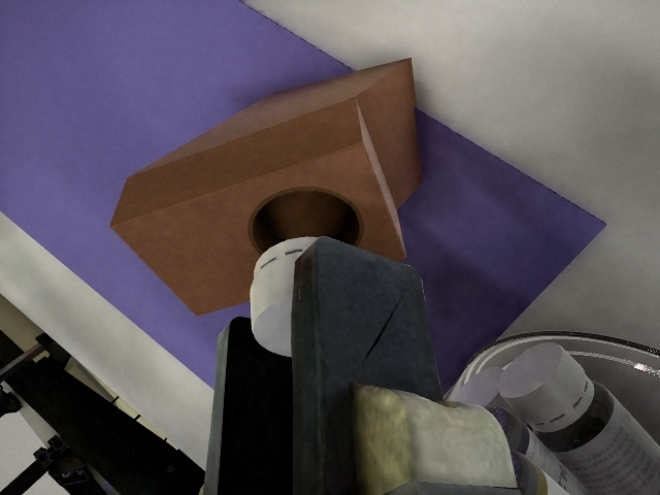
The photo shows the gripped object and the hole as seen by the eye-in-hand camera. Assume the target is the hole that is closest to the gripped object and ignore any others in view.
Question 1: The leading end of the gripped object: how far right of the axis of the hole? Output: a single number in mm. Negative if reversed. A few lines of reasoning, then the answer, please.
Leading end at (306, 271), hole at (306, 231)
Gap along the axis ≈ 13.1 mm
Pushed straight in, it lands at (305, 226)
Its miss has a component of 0.9 px left
Scale that way ≈ 4.58 px/mm
Offset = 0.9 / 4.58 = 0.2 mm
So: -0.2
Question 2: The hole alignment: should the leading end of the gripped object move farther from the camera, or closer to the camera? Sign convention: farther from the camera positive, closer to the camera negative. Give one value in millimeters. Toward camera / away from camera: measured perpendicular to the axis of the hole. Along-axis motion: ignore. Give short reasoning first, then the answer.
Leading end at (306, 271), hole at (306, 231)
Gap along the axis ≈ 13.1 mm
Pushed straight in, it lands at (305, 226)
Its miss has a component of 5.3 px closer to the camera
Scale that way ≈ 3.3 px/mm
Offset = 5.3 / 3.3 = 1.6 mm
So: 1.6
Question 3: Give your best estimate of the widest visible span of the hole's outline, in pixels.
107
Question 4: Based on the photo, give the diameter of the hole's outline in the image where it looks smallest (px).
76
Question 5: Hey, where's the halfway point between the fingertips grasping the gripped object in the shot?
(307, 302)
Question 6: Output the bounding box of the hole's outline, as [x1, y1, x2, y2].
[252, 190, 359, 267]
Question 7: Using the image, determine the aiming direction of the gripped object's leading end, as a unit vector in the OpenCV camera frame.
[-0.09, -0.74, 0.66]
